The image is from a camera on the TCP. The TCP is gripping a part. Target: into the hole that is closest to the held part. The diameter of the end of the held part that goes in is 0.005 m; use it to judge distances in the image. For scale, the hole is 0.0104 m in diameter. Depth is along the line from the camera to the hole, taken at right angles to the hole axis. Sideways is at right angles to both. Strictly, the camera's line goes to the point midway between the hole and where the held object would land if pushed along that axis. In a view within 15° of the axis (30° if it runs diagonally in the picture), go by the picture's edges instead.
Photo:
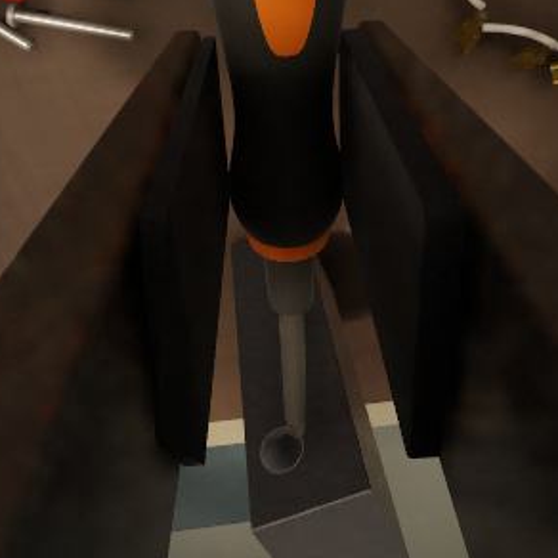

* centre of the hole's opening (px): [281, 448]
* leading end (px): [296, 435]
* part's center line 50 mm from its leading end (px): [290, 287]
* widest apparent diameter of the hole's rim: 46 px
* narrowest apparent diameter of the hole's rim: 37 px
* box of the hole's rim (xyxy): [261, 428, 302, 471]
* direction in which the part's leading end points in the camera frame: [0.04, 0.85, 0.52]
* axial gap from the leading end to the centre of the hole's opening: 4 mm
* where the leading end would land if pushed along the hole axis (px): [301, 445]
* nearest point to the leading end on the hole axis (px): [276, 439]
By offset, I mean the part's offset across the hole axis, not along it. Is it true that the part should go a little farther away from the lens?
Yes
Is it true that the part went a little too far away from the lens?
No
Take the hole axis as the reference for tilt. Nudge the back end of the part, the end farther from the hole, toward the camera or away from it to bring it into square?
Away from it
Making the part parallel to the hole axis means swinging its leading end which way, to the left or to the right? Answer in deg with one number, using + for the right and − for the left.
15.1
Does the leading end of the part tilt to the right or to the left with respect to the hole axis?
left
